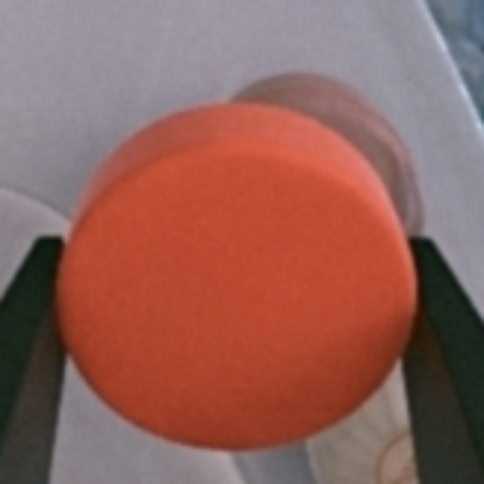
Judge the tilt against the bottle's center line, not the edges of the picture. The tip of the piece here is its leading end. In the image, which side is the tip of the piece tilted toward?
Left
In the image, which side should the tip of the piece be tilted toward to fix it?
Right
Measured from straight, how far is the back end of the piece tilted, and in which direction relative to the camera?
10°, away from the camera
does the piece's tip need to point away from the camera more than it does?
yes
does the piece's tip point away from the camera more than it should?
no
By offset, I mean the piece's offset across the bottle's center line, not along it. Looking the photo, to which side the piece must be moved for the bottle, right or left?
Right
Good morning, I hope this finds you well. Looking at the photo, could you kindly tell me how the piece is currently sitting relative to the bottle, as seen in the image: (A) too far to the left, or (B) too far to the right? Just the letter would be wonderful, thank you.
A
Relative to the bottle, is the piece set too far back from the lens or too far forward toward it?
Too far forward toward the lens, 1 mm.
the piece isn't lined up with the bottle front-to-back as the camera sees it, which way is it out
forward, toward the camera
